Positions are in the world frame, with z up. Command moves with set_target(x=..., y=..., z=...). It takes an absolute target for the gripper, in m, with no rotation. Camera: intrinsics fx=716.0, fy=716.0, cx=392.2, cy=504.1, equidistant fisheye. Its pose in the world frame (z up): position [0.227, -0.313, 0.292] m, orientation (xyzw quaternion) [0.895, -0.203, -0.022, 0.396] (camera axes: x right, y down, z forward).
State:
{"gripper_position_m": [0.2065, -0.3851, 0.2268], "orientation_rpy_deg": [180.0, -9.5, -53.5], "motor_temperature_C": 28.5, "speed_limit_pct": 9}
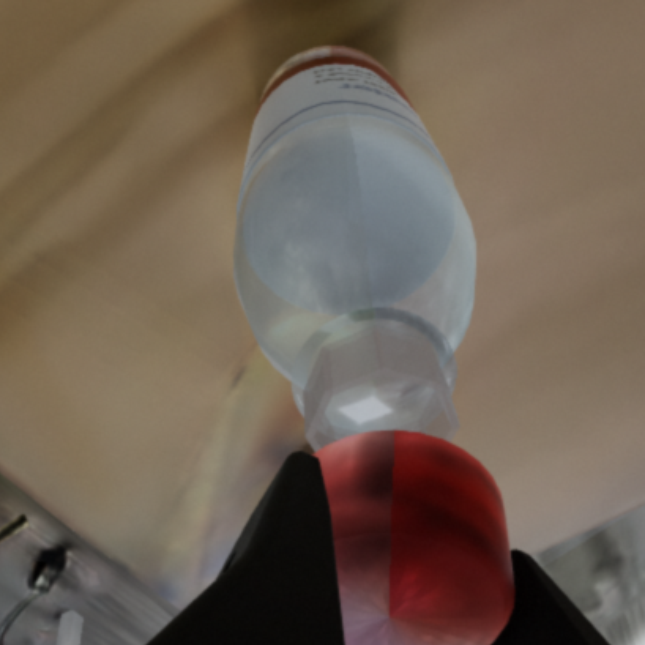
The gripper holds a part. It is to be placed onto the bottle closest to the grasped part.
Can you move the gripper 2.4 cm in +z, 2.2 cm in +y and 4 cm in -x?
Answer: set_target(x=0.1665, y=-0.3631, z=0.2508)

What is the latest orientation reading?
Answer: [180.0, -9.5, -53.5]
